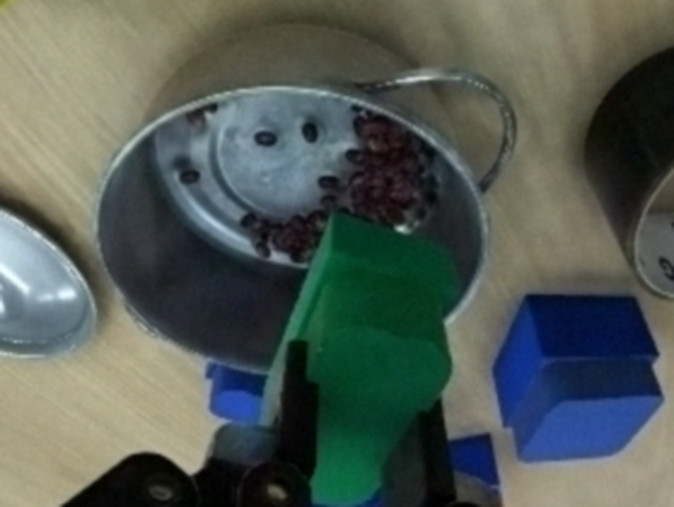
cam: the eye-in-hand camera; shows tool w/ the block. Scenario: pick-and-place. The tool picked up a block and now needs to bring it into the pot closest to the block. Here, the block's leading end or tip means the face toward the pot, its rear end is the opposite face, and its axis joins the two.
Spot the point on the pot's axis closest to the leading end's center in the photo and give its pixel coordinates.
[285, 327]

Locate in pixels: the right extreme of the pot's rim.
[480, 268]

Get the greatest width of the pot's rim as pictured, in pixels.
384

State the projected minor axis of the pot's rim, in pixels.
277

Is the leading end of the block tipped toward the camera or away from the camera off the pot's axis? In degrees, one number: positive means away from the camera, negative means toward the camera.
13

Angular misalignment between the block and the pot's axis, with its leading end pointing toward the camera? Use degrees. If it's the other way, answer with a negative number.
-13

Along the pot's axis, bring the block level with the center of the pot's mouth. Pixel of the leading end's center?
[347, 263]

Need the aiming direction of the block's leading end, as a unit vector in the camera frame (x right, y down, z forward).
[-0.01, -0.48, 0.87]

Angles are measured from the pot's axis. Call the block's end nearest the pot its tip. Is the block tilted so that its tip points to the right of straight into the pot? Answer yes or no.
yes

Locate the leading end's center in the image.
[349, 324]

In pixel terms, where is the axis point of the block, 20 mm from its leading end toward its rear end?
[349, 375]

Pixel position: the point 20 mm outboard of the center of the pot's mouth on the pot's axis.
[285, 317]

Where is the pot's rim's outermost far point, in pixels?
[292, 375]

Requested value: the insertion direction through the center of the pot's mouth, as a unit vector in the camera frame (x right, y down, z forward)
[-0.03, -0.66, 0.75]

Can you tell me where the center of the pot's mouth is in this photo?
[289, 265]

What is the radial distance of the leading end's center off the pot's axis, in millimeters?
17.6
